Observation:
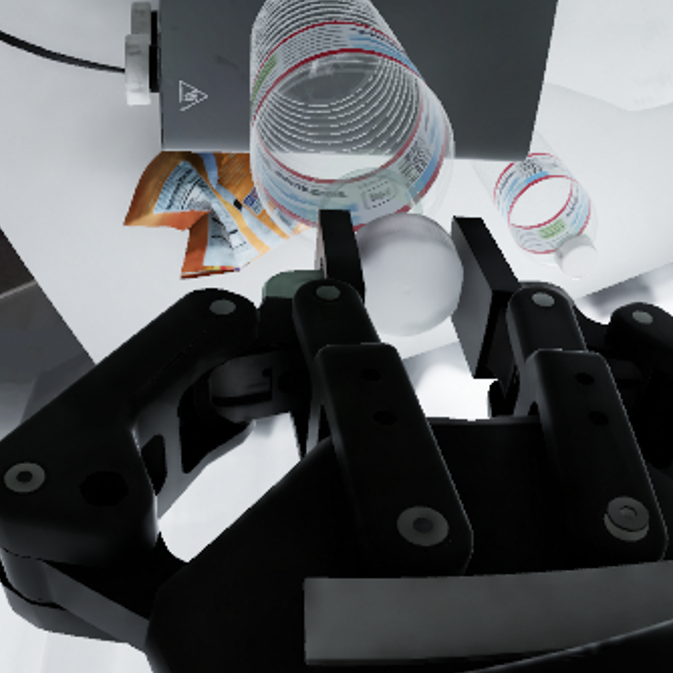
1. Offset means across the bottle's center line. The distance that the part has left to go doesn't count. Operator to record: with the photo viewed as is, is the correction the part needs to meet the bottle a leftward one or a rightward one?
Leftward
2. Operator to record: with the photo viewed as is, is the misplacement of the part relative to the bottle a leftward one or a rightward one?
Rightward
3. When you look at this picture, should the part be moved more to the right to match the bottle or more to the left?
left
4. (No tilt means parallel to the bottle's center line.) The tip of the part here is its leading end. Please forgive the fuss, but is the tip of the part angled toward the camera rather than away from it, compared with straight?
No
